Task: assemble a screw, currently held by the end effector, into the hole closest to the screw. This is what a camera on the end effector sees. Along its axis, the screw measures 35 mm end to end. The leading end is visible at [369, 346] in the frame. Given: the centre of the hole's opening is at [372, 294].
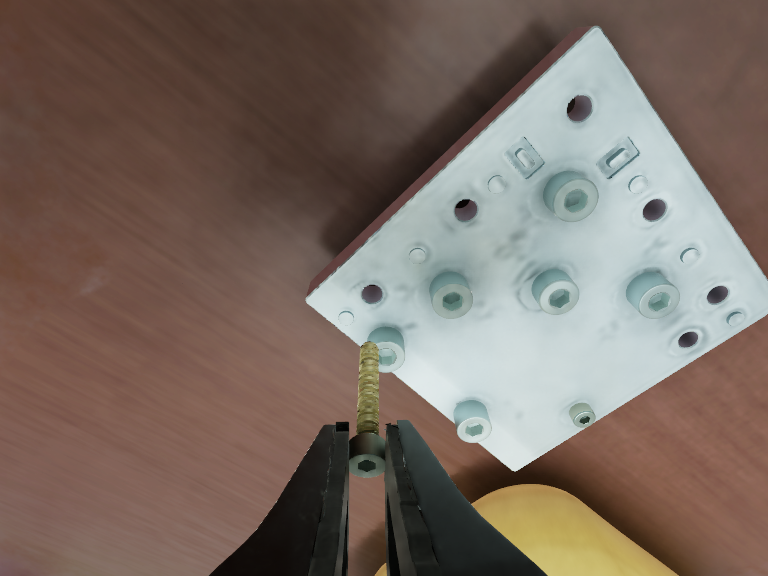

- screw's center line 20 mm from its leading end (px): [368, 406]
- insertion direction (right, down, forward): [-0.01, -0.46, 0.89]
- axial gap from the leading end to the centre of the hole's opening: 29 mm
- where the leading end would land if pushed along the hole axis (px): [370, 293]
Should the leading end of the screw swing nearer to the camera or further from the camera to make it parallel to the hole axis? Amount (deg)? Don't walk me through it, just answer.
8° further
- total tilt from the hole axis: 8°
